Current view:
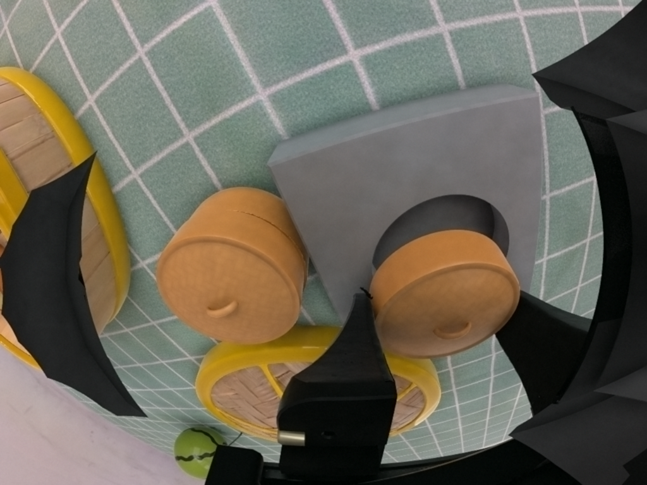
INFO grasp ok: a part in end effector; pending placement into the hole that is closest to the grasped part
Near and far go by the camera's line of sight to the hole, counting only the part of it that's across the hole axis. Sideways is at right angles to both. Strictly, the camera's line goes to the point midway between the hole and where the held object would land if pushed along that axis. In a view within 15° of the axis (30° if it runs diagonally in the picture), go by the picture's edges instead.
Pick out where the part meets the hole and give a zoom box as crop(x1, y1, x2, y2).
crop(360, 140, 590, 370)
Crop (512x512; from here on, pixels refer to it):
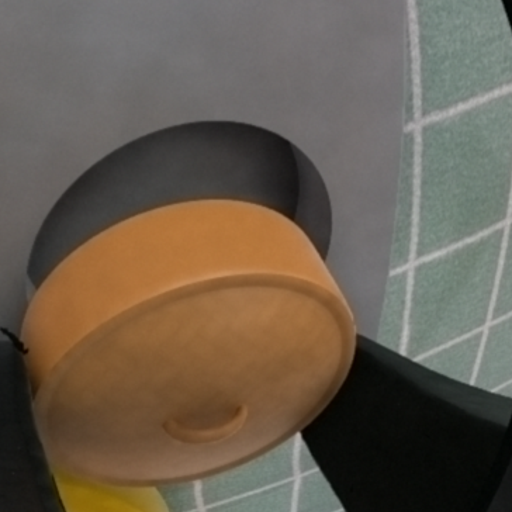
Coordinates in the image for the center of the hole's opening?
(187, 270)
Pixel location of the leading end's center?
(176, 328)
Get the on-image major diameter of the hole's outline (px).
321
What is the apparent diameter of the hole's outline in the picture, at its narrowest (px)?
241
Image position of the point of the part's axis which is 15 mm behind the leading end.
(196, 389)
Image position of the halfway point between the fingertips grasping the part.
(168, 369)
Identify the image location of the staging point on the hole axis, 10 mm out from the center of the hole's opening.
(203, 305)
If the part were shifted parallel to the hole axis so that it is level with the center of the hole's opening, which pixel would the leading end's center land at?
(169, 310)
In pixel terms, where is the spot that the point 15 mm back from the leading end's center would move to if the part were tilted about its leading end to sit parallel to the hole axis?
(197, 385)
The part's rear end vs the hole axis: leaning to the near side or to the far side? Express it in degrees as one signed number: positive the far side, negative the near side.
3.3
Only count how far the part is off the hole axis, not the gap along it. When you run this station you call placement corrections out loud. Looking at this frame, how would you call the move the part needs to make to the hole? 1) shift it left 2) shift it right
2
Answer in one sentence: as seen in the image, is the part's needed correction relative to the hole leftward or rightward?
Its needed correction is rightward.
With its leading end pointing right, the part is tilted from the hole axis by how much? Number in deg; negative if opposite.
1.9
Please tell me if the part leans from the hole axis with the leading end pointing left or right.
Right
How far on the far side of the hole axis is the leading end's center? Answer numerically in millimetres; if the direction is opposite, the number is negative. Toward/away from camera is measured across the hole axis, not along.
8.1
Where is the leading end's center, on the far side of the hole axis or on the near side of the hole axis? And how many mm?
8.1 mm to the far side
